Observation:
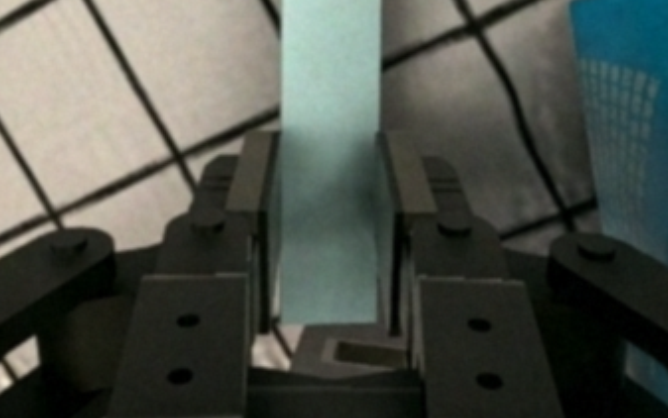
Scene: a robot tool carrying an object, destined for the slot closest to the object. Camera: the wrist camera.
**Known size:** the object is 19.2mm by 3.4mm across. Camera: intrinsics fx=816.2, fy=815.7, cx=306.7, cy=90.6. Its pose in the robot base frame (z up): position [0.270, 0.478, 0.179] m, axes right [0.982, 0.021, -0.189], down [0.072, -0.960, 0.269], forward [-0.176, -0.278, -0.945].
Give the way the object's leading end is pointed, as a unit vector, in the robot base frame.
[0.05, -0.98, 0.20]
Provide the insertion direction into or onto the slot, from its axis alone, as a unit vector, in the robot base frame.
[0.00, -1.00, 0.00]
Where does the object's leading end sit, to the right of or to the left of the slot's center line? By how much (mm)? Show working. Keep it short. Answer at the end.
Leading end at [328, 320], slot at [391, 357]
Gap along the axis ≈ 7.8 mm
Pushed straight in, it lands at [327, 354]
Its miss has a component of 64.5 px to the left
Scale that way ≈ 4.99 px/mm
Offset = 64.5 / 4.99 = 12.9 mm
Answer: 12.9 mm left
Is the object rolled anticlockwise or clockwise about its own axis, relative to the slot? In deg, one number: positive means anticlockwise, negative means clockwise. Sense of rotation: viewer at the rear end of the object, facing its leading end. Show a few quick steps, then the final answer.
Across its leading end, its midline runs from [279, 322] to [375, 319]
Matched to the slot, that would run from [280, 317] to [376, 324]
So it's rolled about 16° anticlockwise
Answer: 16
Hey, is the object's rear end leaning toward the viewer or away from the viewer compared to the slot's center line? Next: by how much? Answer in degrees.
12° away
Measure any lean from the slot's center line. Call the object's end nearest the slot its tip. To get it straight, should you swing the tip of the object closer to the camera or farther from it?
farther
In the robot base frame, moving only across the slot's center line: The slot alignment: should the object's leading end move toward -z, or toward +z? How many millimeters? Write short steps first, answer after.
Move to the right ≈ 12.9 mm, along [0.99, 0.00, -0.10]
Move away from the viewer ≈ 0.4 mm, along [-0.10, 0.00, -0.99]
z: 12.9 × -0.1 + 0.4 × -0.99 = -1.7 mm
Answer: 1.7 mm -z
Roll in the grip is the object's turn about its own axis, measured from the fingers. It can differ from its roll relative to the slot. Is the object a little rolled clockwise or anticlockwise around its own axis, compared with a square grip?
Anticlockwise
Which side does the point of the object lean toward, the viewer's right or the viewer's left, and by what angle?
The viewer's right, 2°
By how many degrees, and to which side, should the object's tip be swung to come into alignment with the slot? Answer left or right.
2 degrees, left
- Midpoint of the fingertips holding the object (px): [328, 191]
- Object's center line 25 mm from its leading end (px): [329, 196]
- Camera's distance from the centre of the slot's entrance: 17.3 cm
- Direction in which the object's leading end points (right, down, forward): [-0.01, 1.00, 0.08]
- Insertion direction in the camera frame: [-0.02, 0.96, 0.28]
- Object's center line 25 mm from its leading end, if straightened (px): [331, 204]
